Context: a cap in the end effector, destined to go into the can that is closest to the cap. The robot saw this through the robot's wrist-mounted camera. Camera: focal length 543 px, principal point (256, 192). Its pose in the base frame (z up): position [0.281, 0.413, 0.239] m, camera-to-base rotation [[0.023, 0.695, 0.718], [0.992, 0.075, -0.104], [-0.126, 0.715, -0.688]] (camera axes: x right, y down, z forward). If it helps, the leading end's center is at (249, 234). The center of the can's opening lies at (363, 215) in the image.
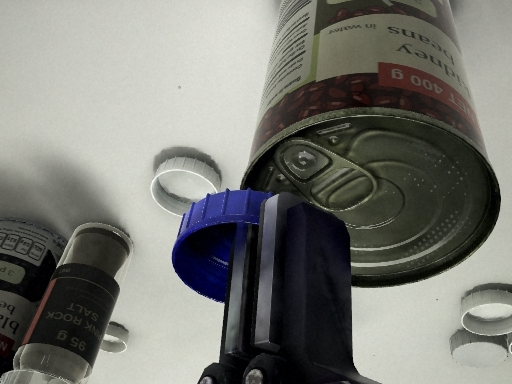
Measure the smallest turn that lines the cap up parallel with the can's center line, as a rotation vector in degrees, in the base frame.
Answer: [2, -1, 0]
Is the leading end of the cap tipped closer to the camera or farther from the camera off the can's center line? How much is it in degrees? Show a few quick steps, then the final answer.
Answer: Leading end at (249, 234)
10 mm back along its center line: (245, 263)
If it were straight, that would be at (244, 262)
The difference has a component of 0.4 px farther from the camera
At about 2.23 px/mm, that's 0.4 / 2.23 = 0.2 mm
Its rear end leans asin(0.2 / 10) = 1° that way, so its leading end points closer to the camera
Final answer: closer, 1°
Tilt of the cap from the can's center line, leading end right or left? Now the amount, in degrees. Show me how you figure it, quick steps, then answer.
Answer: Leading end at (249, 234)
10 mm back along its center line: (245, 263)
If it were straight, that would be at (244, 262)
The difference has a component of 1.3 px right
At about 3.68 px/mm, that's 1.3 / 3.68 = 0.4 mm
Its rear end leans asin(0.4 / 10) = 2° that way, so its leading end points left
Final answer: left, 2°
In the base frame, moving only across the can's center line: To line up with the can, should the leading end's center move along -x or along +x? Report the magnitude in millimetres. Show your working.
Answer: Move right ≈ 32.3 mm, along [0.01, 1.00, 0.00]
Move farther from the camera ≈ 1.7 mm, along [1.00, -0.01, 0.00]
x: 32.3 × 0.01 + 1.7 × 1.0 = 2.0 mm
Final answer: +x, 2.0 mm
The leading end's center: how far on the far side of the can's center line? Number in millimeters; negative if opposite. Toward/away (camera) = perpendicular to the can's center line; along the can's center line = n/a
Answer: -1.7
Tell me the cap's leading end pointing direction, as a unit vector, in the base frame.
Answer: [-0.02, -0.03, -1.00]
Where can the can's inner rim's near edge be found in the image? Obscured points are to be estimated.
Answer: (382, 116)
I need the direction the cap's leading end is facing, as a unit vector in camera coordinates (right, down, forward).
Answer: [0.09, -0.73, 0.68]
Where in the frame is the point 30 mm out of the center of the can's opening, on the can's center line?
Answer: (365, 302)
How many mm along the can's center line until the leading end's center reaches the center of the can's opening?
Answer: 12.4 mm
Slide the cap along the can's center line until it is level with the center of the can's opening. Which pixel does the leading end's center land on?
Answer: (254, 202)
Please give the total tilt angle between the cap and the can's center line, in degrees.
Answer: 2°
